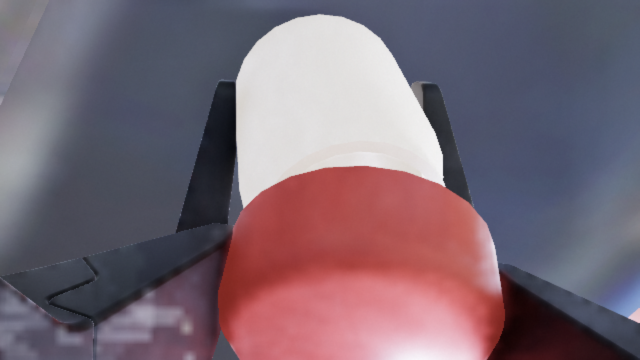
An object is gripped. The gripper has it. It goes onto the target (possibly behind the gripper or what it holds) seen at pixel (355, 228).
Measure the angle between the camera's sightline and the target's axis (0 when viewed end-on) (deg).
37°

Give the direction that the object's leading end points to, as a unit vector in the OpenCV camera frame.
[0.08, -0.70, 0.71]

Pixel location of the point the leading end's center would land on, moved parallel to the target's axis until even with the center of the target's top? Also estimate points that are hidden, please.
(351, 227)

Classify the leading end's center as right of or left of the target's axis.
Left

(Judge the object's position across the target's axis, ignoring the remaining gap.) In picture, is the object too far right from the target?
No

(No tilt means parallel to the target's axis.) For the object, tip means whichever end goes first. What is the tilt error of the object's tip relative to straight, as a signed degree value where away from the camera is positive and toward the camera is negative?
-10°

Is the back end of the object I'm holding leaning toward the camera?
No.

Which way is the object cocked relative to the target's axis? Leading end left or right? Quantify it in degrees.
Right, 14°

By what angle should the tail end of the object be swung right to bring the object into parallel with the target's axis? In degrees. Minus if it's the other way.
14
